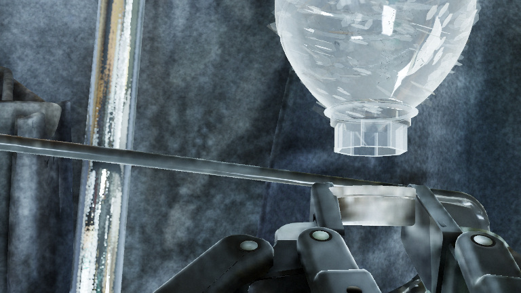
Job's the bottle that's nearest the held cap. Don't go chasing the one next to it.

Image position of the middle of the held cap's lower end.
(370, 188)
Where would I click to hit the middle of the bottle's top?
(369, 151)
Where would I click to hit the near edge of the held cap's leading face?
(370, 185)
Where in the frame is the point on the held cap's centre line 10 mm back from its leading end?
(371, 219)
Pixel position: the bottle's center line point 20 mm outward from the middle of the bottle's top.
(369, 214)
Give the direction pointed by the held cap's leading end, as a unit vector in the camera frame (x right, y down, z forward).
[0.02, -0.99, 0.15]
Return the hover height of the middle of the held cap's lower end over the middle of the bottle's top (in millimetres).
11.4 mm
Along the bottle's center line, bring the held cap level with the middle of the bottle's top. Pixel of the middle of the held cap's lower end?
(371, 154)
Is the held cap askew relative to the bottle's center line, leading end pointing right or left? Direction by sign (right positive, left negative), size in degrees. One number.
-1
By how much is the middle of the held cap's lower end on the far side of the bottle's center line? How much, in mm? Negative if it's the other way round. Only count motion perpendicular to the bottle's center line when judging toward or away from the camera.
6.8
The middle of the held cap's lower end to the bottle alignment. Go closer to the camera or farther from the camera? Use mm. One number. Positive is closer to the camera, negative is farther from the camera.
6.8
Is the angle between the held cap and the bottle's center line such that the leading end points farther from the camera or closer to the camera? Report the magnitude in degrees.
0°
